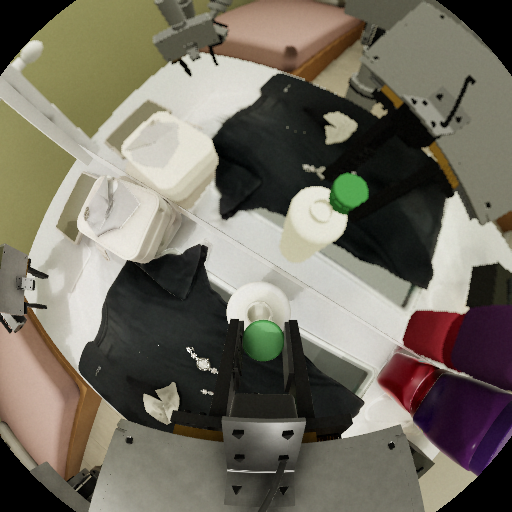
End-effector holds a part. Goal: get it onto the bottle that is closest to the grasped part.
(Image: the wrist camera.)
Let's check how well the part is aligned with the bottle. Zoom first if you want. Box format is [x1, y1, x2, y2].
[190, 290, 300, 400]
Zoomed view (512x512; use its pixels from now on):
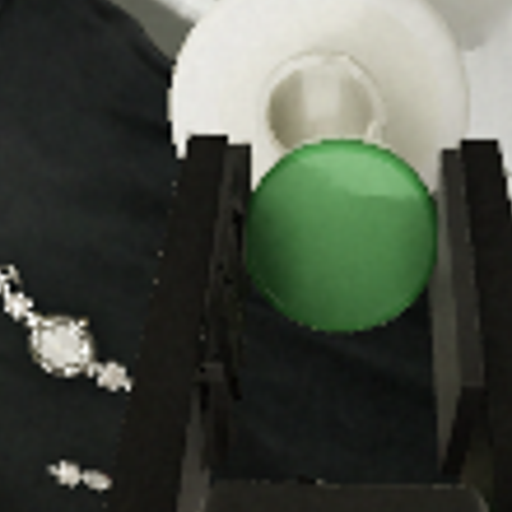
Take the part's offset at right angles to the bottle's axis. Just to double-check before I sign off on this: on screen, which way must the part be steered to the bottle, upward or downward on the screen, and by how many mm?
Upward, 16.3 mm
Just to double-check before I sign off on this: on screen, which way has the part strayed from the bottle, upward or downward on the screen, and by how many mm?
Downward, 16.3 mm
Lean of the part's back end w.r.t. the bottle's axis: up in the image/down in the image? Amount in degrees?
up, 6.0°
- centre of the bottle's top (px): x=319, y=118
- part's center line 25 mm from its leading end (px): x=340, y=237
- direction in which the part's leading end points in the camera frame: [0.03, 0.25, 0.97]
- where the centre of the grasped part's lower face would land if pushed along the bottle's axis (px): x=341, y=197
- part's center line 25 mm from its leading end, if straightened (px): x=340, y=253
